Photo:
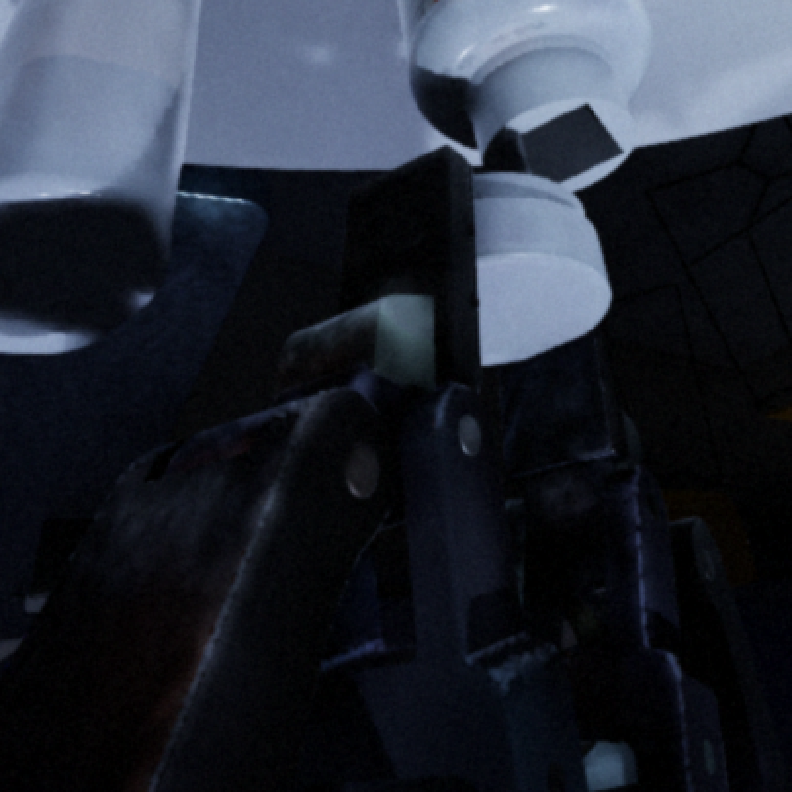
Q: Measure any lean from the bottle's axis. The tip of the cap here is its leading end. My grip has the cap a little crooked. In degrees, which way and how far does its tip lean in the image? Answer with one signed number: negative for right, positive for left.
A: -4°
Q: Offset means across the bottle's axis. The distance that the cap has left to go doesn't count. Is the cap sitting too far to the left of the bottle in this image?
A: Yes
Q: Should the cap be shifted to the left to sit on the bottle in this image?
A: No
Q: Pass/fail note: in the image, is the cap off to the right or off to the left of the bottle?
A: Off to the left
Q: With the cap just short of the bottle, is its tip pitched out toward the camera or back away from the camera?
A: Back away from the camera
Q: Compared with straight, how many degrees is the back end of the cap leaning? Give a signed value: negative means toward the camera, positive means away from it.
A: -2°
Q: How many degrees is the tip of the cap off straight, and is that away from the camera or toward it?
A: 2°, away from the camera
